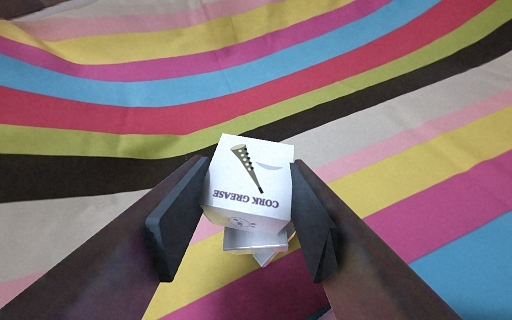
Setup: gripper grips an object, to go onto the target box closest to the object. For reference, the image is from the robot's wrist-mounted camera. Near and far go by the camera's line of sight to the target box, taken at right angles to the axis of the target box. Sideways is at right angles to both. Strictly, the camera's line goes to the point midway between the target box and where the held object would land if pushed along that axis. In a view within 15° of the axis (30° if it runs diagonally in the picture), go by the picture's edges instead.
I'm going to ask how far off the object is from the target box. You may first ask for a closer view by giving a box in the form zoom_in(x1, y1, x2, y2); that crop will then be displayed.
zoom_in(130, 110, 310, 290)
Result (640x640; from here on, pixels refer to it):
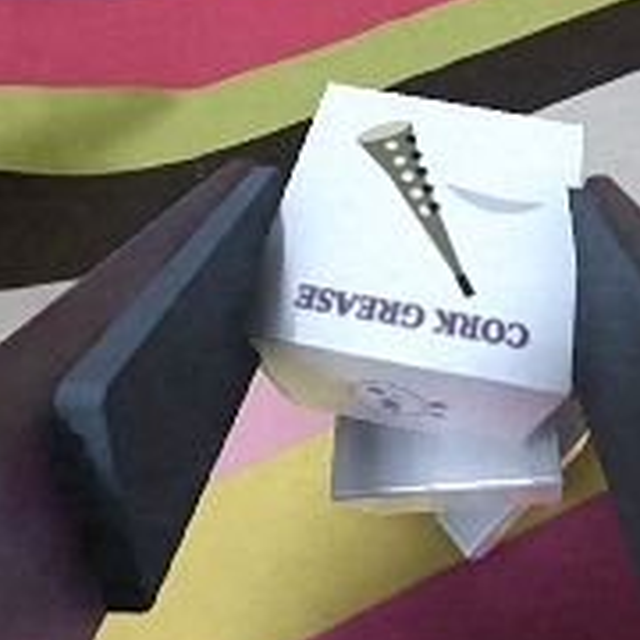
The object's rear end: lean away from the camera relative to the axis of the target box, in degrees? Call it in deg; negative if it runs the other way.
-5
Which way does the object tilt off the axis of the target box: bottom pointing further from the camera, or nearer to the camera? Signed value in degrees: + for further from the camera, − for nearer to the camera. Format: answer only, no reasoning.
5
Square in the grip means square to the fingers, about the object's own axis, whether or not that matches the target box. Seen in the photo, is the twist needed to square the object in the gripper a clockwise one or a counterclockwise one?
It's a counterclockwise twist.
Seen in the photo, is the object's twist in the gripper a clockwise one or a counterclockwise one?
It's a clockwise twist.
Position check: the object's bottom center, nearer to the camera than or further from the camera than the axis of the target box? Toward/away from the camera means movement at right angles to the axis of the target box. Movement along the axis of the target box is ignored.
Further
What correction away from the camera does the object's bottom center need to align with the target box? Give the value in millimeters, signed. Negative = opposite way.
-6.7
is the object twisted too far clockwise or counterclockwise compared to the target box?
clockwise
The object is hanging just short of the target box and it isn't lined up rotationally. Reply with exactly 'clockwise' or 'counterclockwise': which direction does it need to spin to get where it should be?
counterclockwise
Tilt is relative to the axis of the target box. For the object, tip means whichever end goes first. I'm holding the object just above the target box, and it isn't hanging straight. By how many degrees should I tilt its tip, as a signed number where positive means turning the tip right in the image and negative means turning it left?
10°
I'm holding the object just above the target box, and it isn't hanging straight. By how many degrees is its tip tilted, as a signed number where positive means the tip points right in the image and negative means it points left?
-10°
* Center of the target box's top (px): (439, 357)
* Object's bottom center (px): (423, 318)
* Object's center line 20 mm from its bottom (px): (426, 273)
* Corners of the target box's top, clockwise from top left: (343, 261), (529, 242), (566, 486), (326, 502)
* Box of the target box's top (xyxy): [326, 242, 566, 502]
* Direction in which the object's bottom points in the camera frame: [-0.06, 0.57, 0.82]
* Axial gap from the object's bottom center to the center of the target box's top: 4.3 mm
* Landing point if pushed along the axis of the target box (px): (427, 326)
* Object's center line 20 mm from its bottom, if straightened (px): (402, 273)
